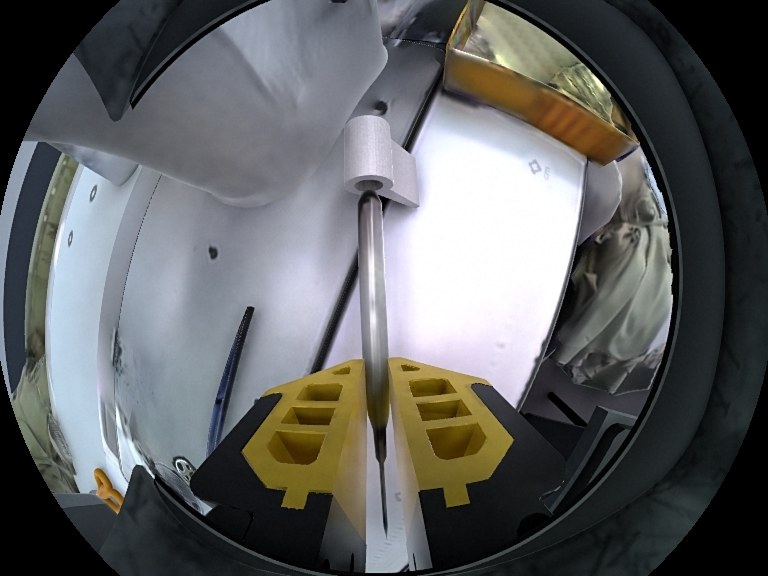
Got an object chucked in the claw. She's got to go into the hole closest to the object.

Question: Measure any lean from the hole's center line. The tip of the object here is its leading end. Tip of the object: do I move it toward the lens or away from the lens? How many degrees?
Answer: Toward the lens, 5°
